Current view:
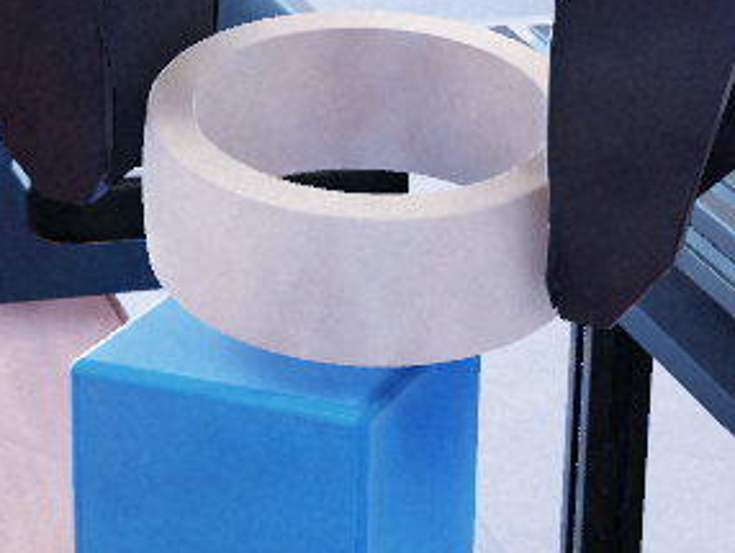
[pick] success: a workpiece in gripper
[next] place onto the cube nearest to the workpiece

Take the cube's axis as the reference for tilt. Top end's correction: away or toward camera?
away
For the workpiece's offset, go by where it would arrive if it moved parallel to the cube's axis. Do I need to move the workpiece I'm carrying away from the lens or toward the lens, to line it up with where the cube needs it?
I need to move it toward the lens.
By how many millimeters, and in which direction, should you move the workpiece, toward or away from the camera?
2.4 mm toward the camera
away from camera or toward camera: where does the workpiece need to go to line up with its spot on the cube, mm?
toward camera, 2.4 mm
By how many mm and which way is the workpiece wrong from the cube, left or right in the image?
7.6 mm right
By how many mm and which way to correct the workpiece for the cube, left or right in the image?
7.6 mm left
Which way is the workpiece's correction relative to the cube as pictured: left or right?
Left
